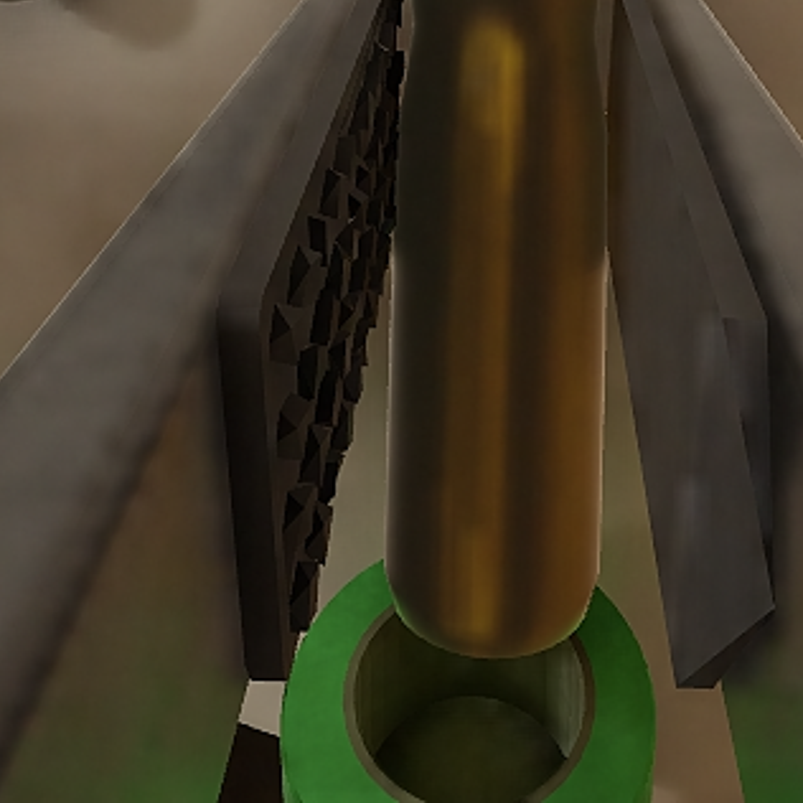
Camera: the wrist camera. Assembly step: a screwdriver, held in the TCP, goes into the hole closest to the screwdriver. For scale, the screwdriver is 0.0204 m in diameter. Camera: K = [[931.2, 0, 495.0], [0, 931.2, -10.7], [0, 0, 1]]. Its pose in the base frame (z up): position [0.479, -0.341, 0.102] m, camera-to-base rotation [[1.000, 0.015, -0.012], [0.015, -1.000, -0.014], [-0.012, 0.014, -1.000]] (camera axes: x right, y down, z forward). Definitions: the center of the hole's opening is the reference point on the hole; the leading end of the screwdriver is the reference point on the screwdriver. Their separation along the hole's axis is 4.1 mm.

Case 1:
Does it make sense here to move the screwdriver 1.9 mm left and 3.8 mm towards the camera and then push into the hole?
Not yet. Tilt the screwdriver's back end 16° towards the camera, pivoting on its leading end. Then make that move, and push it straight in.
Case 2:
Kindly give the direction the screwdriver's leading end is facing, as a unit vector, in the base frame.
[-0.01, -1.00, 0.05]
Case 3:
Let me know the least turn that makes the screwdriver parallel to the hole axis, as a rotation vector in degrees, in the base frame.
[16, 0, 0]
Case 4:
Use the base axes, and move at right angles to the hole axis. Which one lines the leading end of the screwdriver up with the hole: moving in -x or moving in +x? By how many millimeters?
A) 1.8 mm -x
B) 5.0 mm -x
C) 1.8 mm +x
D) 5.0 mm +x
A
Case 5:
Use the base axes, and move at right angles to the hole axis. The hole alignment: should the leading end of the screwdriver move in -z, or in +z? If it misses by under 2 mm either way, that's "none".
+z
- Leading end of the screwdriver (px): (490, 611)
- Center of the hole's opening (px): (469, 684)
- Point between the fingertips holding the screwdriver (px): (503, 86)
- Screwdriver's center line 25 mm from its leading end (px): (496, 343)
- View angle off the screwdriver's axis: 58°
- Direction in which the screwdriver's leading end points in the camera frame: [-0.02, 1.00, -0.03]
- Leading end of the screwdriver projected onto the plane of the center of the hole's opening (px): (489, 645)
